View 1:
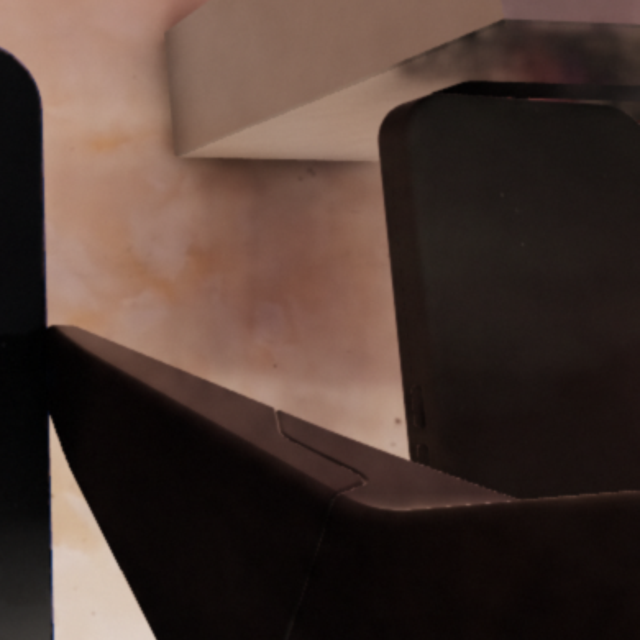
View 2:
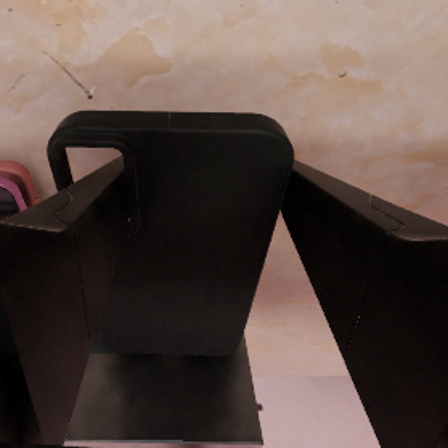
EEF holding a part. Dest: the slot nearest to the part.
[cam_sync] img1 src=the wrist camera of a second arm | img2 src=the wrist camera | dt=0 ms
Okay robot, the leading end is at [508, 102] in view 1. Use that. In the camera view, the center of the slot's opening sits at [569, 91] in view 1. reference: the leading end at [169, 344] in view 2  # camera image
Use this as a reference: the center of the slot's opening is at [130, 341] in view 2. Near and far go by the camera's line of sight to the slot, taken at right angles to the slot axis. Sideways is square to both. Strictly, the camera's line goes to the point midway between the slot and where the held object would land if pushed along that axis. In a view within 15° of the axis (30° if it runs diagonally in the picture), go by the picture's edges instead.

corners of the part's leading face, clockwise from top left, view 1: [392, 102], [427, 90], [626, 103], [582, 114]
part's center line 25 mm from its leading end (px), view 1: [519, 190]
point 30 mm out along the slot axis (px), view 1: [587, 194]
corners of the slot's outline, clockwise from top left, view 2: [68, 329], [194, 330], [196, 354], [62, 353]
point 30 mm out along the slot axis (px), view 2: [124, 316]
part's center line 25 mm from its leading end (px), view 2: [169, 322]
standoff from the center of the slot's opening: 5 mm
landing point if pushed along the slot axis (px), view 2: [169, 347]
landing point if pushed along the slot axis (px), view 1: [505, 85]
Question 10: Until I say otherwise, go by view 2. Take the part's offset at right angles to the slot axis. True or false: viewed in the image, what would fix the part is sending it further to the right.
False
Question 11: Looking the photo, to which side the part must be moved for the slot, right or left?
Left
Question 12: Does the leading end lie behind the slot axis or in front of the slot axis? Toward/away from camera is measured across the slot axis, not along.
in front
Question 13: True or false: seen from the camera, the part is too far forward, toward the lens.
True
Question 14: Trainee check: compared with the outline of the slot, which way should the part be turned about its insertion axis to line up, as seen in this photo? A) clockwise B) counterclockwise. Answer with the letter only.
B
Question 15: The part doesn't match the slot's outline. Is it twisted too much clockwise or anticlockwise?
clockwise
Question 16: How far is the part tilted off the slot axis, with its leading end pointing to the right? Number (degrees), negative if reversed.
-1
